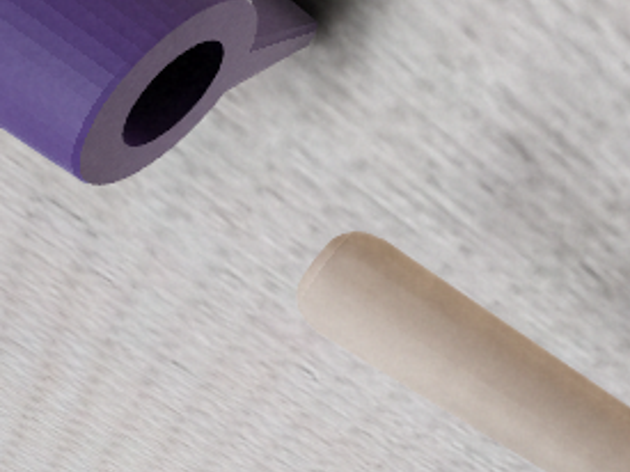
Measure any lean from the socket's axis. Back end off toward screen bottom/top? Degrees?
Toward screen top, 3°
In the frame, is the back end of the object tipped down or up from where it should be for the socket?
up
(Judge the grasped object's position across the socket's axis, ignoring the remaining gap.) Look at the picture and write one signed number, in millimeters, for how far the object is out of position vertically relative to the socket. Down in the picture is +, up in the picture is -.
+6.8 mm
